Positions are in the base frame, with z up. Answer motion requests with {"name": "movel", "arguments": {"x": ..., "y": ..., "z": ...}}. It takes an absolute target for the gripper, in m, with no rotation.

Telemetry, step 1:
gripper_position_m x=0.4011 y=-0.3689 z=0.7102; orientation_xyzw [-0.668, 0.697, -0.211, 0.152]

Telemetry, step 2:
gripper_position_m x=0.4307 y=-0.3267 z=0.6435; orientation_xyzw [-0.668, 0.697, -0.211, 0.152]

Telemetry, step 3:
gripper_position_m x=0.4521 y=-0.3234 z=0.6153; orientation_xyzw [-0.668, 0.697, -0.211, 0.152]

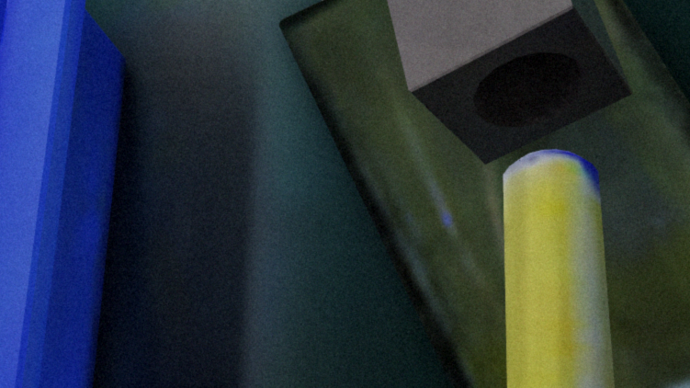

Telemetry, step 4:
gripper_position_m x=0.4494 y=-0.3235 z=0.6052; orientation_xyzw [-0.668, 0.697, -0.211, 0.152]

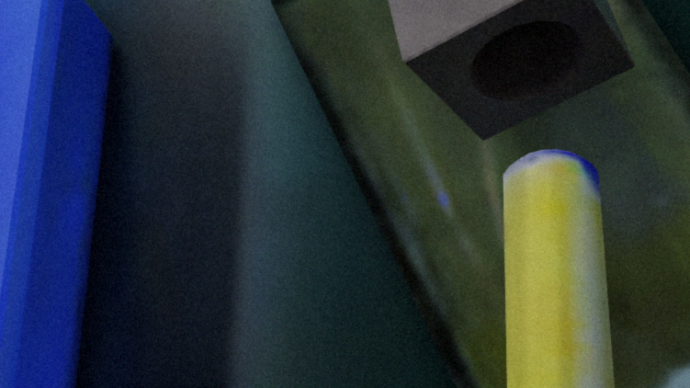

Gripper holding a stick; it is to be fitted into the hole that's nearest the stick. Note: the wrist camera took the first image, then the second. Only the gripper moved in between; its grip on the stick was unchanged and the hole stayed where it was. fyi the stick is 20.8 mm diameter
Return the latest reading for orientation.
[-0.668, 0.697, -0.211, 0.152]
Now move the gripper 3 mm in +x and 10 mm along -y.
{"name": "movel", "arguments": {"x": 0.4524, "y": -0.3335, "z": 0.6052}}
